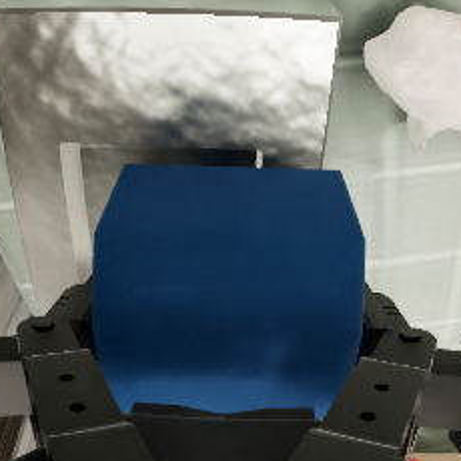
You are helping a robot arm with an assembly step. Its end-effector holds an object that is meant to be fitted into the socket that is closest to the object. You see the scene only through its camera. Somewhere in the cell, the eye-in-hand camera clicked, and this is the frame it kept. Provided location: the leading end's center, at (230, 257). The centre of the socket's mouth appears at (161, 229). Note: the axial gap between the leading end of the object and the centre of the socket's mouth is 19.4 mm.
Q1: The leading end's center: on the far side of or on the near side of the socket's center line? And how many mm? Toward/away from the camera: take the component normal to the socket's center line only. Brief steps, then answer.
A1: Leading end at (230, 257), socket at (161, 229)
Gap along the axis ≈ 19.4 mm
Pushed straight in, it lands at (230, 221)
Its miss has a component of 15.1 px to the near side
Scale that way ≈ 2.31 px/mm
Offset = 15.1 / 2.31 = 6.5 mm
Answer: near side, 6.5 mm
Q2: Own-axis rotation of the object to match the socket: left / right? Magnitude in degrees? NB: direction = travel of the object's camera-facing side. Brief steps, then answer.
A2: Across its leading end, its midline runs from (130, 253) to (330, 259)
Matched to the socket, that would run from (130, 251) to (330, 261)
So it's rolled about 1° left
Answer: right, 1°
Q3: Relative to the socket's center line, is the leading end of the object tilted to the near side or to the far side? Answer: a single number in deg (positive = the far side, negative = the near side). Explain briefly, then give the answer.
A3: If it were straight, the object would be seen about 40° from end-on
It's seen about 36° from end-on
Its rear end leans 40 - 36 = 4° to the near side, so its leading end points to the far side
Answer: +4
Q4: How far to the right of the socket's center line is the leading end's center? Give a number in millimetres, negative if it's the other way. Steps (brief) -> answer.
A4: Leading end at (230, 257), socket at (161, 229)
Gap along the axis ≈ 19.4 mm
Pushed straight in, it lands at (230, 221)
Its miss has a component of 68.3 px right
Scale that way ≈ 2.89 px/mm
Offset = 68.3 / 2.89 = 23.6 mm
Answer: +23.6
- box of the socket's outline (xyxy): [59, 142, 262, 300]
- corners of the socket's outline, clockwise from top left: (59, 142), (262, 150), (249, 300), (80, 291)
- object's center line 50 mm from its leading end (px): (225, 378)
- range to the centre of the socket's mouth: 18.8 cm
